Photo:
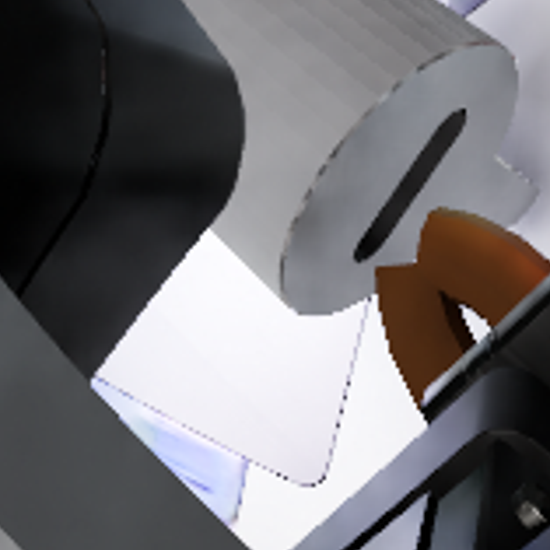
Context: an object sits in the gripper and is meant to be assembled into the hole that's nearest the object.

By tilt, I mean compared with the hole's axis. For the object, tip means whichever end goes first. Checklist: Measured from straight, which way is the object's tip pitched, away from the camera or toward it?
The tip is pitched 2.5° away from the camera.
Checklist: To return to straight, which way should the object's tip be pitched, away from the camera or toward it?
The tip should be pitched 2.5° toward the camera.
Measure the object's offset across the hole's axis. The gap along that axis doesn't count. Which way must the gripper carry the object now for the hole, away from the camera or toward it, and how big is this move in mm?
Away from the camera, 15.6 mm.
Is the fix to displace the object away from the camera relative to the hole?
Yes
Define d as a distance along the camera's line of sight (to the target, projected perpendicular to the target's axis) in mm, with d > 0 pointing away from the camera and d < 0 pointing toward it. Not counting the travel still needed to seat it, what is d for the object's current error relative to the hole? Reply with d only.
-15.6
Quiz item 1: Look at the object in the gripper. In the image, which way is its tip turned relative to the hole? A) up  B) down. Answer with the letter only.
A
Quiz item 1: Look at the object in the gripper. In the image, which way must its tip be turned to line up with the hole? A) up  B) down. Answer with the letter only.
B
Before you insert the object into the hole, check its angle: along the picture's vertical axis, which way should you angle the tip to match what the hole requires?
Down
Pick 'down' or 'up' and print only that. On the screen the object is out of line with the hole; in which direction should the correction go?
up
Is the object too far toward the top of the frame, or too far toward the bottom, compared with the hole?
Too far toward the bottom
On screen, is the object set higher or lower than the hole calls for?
lower
